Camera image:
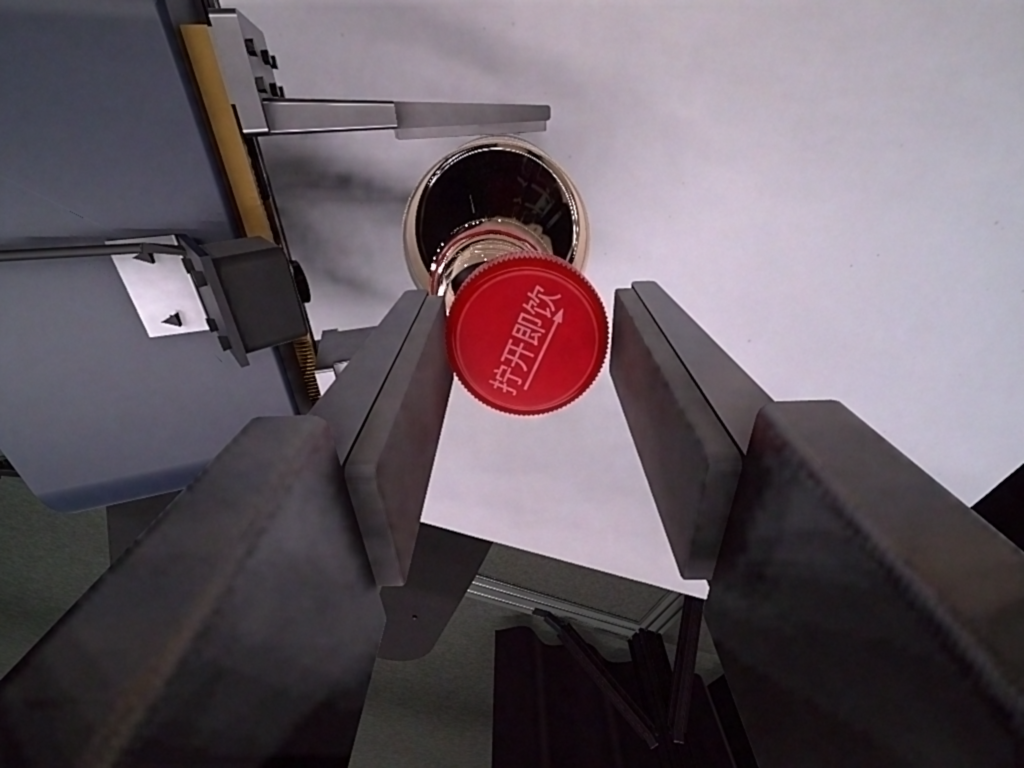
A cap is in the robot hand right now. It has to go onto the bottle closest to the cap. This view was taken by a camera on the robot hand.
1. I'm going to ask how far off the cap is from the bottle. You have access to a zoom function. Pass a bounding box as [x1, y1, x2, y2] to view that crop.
[380, 120, 690, 430]
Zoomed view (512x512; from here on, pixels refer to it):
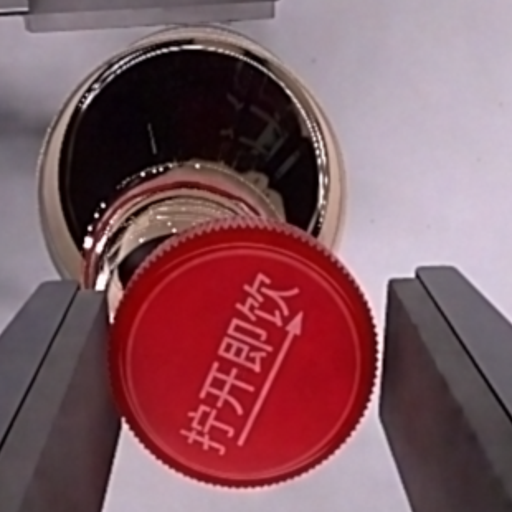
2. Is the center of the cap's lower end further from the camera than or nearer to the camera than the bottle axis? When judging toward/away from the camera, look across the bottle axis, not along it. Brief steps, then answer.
Leading end at (241, 342), bottle at (183, 313)
Gap along the axis ≈ 11.7 mm
Pushed straight on, it lands at (238, 308)
Its miss has a component of 5.7 px nearer to the camera
Scale that way ≈ 7.03 px/mm
Offset = 5.7 / 7.03 = 0.8 mm
Answer: nearer
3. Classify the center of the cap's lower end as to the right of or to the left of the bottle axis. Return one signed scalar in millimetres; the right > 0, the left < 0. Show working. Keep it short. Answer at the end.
Leading end at (241, 342), bottle at (183, 313)
Gap along the axis ≈ 11.7 mm
Pushed straight on, it lands at (238, 308)
Its miss has a component of 54.3 px to the right
Scale that way ≈ 7.42 px/mm
Offset = 54.3 / 7.42 = 7.3 mm
Answer: 7.3
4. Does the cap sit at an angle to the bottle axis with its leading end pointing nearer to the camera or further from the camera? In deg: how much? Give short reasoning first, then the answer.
If it were straight, the cap would be seen about 23° from end-on
It's seen about 13° from end-on
Its rear end leans 23 - 13 = 10° nearer to the camera, so its leading end points further from the camera
Answer: 10° further
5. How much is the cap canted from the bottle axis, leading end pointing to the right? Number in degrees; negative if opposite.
1
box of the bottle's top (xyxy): [91, 221, 277, 396]
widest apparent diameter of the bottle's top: 187 px
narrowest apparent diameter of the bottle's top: 174 px
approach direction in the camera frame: [-0.01, -0.50, 0.87]
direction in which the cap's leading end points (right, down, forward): [0.01, -0.34, 0.94]
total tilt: 10°
